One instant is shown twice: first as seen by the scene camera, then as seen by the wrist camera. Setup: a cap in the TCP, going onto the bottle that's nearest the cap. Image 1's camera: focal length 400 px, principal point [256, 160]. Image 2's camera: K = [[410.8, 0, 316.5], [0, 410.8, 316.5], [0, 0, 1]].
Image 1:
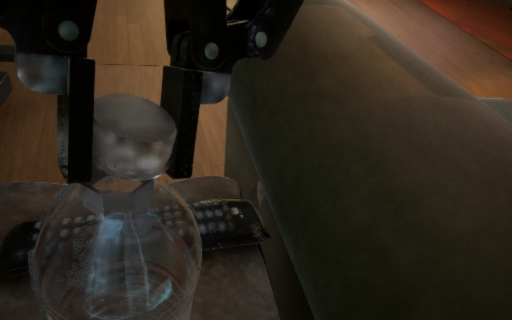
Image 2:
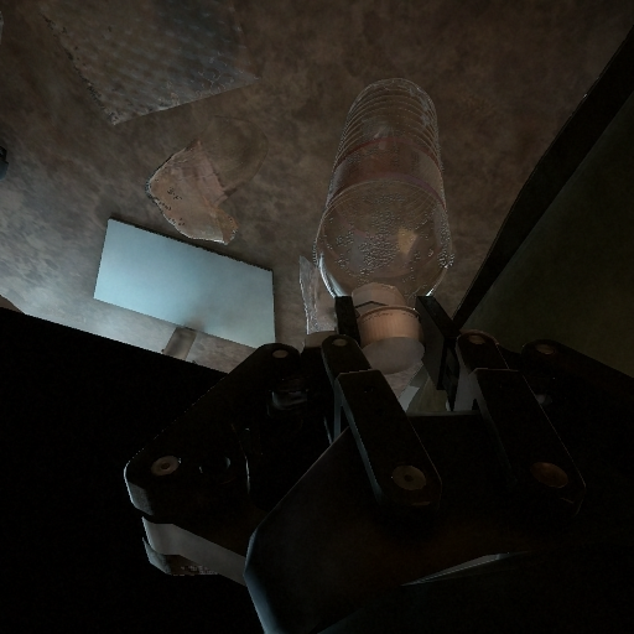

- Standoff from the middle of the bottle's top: 6 mm
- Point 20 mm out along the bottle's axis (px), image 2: [370, 359]
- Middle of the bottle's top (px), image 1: [117, 171]
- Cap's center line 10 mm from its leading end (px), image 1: [134, 127]
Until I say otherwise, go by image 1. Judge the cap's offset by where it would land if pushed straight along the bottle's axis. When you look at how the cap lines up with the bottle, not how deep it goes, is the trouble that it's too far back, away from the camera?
Yes
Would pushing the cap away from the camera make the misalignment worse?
Yes
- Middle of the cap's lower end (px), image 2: [384, 328]
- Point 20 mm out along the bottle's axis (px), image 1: [114, 123]
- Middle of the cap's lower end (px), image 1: [127, 150]
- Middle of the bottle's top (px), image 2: [374, 321]
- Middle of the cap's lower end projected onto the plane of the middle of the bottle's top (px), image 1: [128, 163]
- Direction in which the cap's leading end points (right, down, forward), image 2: [-0.09, -0.78, 0.62]
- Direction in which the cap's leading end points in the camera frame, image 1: [-0.40, 0.75, 0.53]
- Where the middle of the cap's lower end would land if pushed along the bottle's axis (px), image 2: [385, 317]
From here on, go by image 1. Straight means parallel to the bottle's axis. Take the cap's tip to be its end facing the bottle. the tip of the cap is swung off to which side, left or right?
left
